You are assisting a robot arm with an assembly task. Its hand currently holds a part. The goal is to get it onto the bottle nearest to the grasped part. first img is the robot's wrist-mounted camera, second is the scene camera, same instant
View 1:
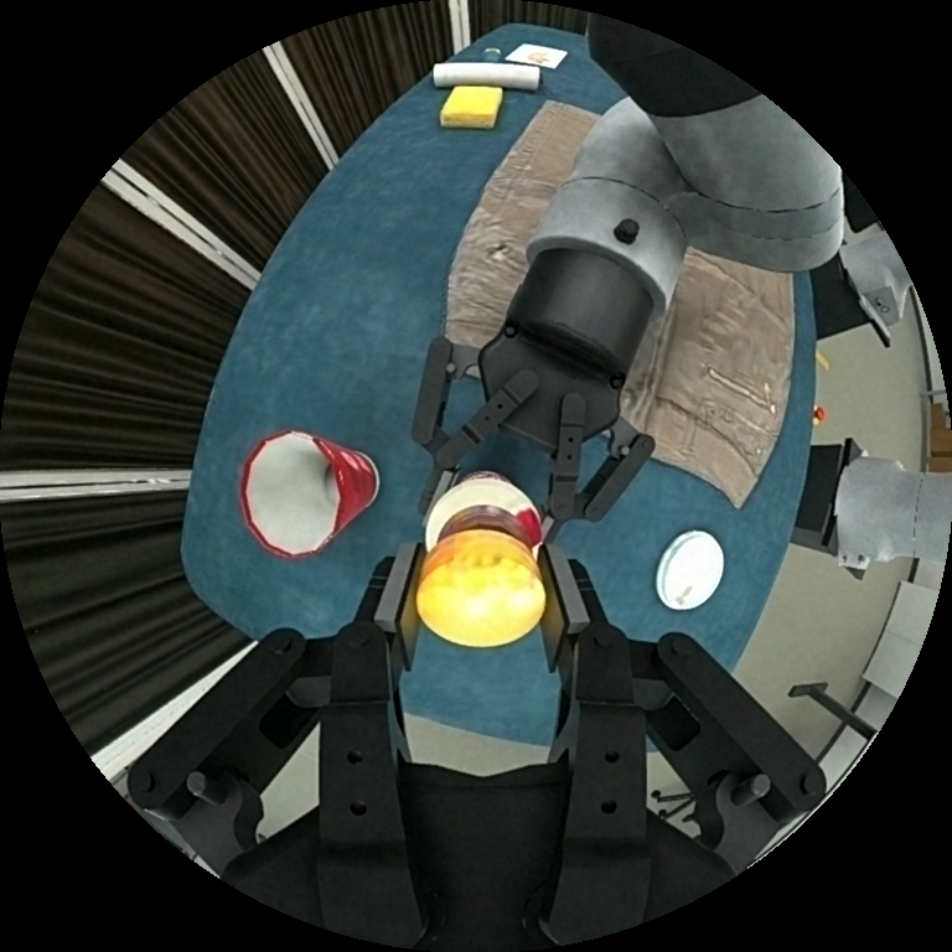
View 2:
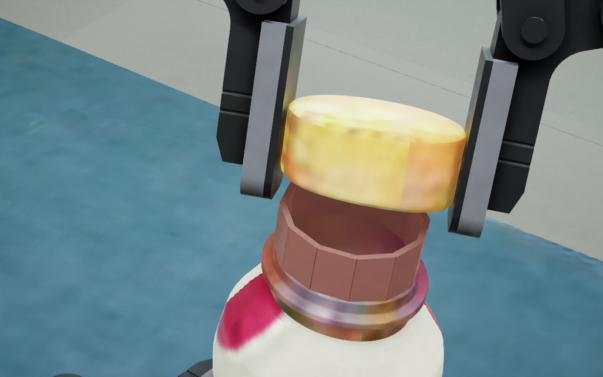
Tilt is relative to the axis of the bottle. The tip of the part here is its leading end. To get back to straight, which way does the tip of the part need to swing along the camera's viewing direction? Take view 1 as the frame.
Away from the camera
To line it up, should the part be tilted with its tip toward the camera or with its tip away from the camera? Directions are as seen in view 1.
Tilt it 18.4° with its tip away from the camera.
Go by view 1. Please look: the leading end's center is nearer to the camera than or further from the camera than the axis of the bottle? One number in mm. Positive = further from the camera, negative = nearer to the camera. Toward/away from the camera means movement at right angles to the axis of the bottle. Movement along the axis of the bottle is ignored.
2.0
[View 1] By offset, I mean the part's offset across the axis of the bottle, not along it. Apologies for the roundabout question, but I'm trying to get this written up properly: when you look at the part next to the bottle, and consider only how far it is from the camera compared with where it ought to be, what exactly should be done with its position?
Move it closer to the camera
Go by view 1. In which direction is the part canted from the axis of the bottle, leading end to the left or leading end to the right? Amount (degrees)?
0.6 degrees left
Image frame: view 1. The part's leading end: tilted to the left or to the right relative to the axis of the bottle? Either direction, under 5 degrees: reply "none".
none
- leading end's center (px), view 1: x=479, y=576
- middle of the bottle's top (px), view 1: x=484, y=565
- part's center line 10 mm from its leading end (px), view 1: x=479, y=595
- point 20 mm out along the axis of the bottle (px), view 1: x=485, y=586
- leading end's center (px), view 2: x=367, y=186
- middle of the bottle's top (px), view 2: x=355, y=210
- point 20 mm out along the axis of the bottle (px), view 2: x=368, y=134
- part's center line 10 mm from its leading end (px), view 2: x=375, y=142
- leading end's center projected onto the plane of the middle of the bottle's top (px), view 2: x=363, y=206
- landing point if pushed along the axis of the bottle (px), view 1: x=479, y=570
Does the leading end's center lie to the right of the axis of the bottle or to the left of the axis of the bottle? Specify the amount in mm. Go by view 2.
1.7 mm right
